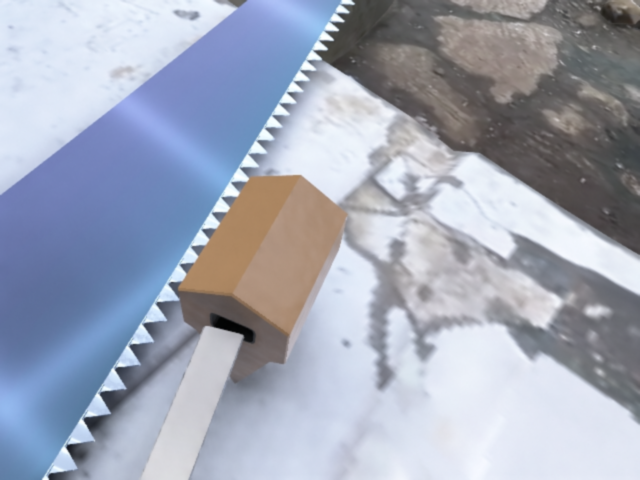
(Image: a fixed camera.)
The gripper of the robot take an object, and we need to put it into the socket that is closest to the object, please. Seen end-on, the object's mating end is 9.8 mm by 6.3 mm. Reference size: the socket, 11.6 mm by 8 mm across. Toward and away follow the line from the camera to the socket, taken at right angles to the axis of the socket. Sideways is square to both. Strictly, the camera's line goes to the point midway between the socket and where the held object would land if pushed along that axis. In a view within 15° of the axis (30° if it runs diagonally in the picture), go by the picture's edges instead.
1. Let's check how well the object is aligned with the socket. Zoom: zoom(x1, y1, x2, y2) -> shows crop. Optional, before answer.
zoom(120, 250, 350, 480)
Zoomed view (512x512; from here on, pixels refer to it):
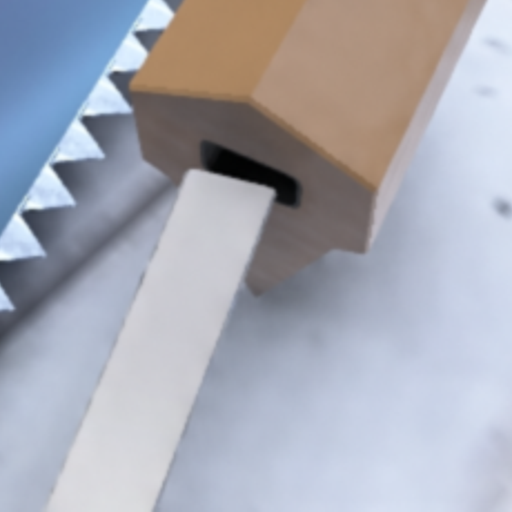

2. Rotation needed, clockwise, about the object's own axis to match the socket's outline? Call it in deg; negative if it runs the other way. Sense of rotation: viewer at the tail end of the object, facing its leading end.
-8

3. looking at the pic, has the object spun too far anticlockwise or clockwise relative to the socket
clockwise

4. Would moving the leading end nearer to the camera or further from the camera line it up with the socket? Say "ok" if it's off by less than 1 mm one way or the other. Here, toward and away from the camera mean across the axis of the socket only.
Further

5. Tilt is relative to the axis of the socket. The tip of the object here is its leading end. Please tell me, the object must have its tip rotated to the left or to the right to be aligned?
To the right.
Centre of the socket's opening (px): (250, 175)
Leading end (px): (231, 184)
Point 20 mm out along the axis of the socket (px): (163, 333)
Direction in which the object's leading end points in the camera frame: [0.26, -0.80, 0.54]
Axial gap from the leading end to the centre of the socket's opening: 4.5 mm
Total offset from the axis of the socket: 6.4 mm
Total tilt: 7°
